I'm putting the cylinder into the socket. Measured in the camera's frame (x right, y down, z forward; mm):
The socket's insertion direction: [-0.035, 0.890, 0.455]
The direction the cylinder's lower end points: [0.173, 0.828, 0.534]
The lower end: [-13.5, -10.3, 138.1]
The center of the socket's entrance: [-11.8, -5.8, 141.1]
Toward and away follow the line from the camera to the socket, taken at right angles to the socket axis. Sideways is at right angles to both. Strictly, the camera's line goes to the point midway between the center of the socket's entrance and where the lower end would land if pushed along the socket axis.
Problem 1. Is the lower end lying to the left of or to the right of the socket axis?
Left

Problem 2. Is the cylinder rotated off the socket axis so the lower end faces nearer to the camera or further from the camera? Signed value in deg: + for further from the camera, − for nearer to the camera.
4.7

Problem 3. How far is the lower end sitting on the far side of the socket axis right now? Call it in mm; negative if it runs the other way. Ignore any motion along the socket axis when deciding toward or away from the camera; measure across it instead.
-0.5

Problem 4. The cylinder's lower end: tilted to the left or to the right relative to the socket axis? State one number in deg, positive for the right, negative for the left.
12.4
